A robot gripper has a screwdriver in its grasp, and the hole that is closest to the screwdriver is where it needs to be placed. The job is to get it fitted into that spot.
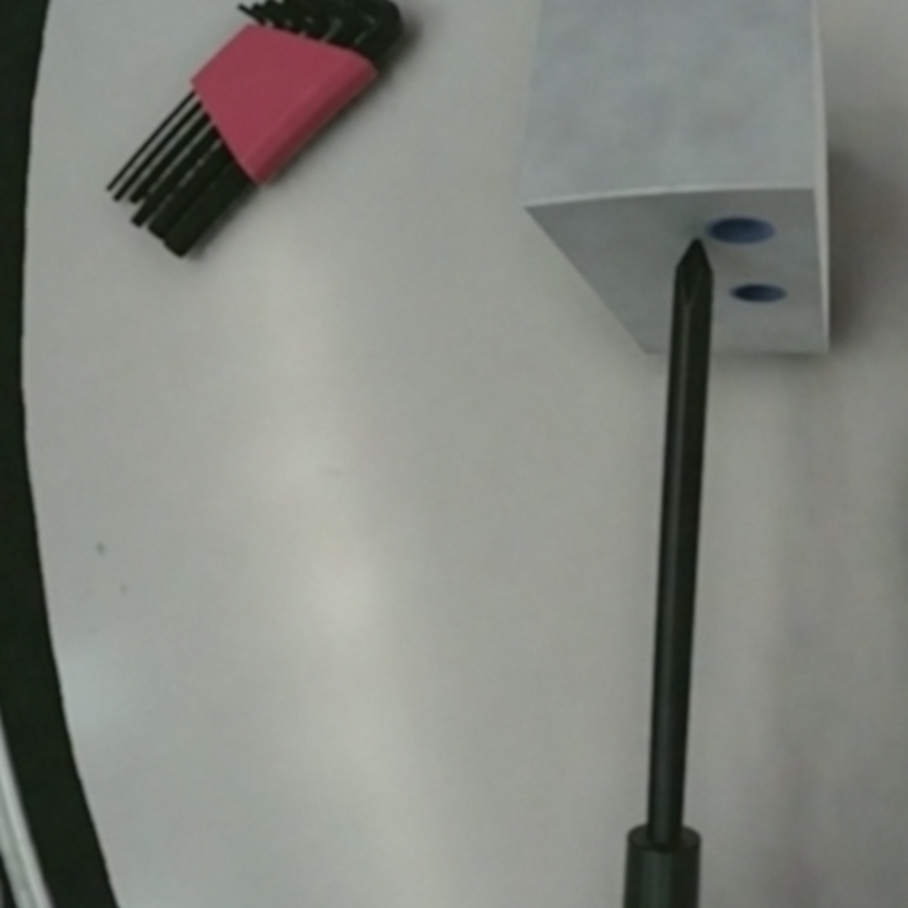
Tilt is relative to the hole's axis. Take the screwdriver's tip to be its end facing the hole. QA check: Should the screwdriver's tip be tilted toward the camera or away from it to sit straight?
The tip should be tilted 8° away from the camera.
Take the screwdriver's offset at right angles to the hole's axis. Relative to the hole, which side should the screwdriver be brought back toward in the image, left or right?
Right
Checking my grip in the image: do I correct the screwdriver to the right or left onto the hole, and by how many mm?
Right, 4 mm
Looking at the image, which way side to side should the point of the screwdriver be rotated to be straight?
Left
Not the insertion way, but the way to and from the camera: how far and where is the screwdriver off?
2 mm too far from the camera
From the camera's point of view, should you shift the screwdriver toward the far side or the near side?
The near side
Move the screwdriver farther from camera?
No
